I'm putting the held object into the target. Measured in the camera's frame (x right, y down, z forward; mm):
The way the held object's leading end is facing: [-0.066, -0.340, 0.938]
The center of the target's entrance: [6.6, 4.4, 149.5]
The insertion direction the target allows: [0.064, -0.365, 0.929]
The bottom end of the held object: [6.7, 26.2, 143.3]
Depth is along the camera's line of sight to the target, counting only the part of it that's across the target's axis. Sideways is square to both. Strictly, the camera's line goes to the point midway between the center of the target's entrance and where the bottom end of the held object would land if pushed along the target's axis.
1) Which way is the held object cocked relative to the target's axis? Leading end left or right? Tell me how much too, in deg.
Left, 7.4°
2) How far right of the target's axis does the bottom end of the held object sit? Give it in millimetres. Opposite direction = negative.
1.4
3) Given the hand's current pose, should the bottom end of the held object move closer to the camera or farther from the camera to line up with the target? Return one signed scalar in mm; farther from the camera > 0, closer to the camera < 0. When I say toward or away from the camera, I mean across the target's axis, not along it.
-18.0
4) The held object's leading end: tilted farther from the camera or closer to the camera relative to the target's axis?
Farther
